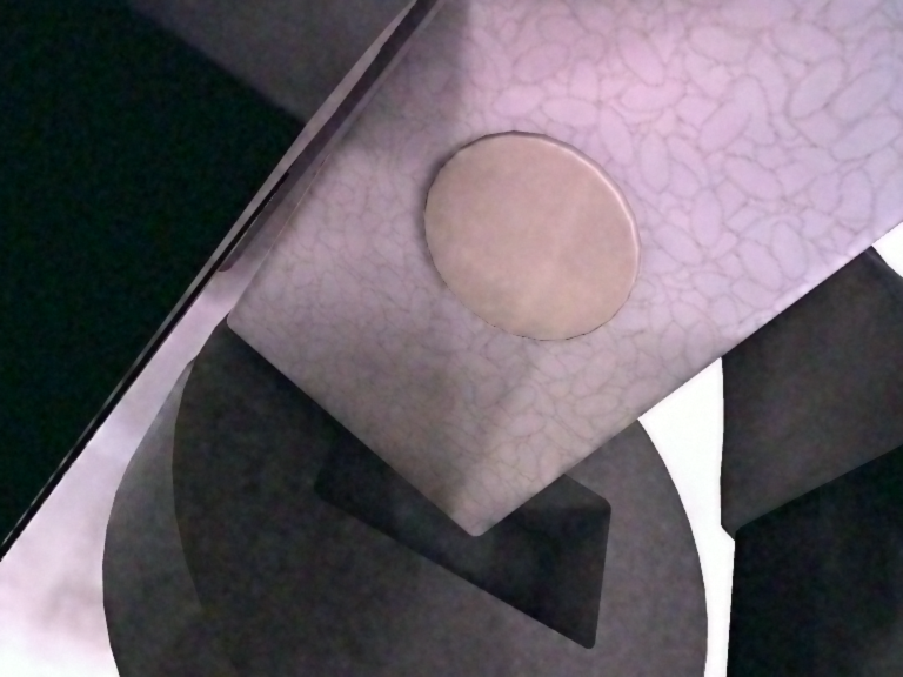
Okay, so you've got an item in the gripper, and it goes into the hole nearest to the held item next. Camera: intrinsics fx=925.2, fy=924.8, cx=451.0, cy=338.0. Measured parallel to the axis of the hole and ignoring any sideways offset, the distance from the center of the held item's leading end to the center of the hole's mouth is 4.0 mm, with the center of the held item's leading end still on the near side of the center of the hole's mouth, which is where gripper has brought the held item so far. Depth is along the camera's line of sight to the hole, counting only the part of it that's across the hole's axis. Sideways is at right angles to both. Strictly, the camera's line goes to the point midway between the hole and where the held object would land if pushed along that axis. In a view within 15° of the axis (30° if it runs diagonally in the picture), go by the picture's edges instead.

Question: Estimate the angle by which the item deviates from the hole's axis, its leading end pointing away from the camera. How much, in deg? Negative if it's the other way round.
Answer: 1
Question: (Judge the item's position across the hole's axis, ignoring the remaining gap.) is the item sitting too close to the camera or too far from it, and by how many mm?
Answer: too close to the camera, 2 mm
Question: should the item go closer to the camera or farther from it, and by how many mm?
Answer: farther from the camera, 2 mm
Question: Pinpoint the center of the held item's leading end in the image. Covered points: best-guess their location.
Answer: (391, 382)
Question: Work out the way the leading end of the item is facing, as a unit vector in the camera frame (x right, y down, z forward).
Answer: [-0.51, 0.54, 0.67]
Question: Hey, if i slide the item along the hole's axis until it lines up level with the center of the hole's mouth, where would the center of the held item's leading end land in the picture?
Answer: (375, 400)
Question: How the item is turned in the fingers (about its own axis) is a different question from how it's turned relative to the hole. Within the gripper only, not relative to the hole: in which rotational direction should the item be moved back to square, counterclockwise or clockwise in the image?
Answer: Counterclockwise
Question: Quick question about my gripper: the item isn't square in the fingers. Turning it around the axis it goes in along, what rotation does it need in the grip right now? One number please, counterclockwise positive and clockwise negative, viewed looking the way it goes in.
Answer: 15°
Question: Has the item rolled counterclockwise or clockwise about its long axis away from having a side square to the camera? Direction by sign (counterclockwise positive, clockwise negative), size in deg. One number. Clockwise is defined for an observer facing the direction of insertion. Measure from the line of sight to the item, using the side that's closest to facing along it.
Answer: 2
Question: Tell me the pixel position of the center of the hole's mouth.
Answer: (478, 498)
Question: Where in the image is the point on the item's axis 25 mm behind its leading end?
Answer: (509, 253)
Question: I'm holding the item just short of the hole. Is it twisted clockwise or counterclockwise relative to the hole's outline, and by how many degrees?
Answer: Clockwise, 13 degrees.
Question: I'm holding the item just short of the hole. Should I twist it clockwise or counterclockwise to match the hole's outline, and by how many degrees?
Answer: Counterclockwise, 13 degrees.
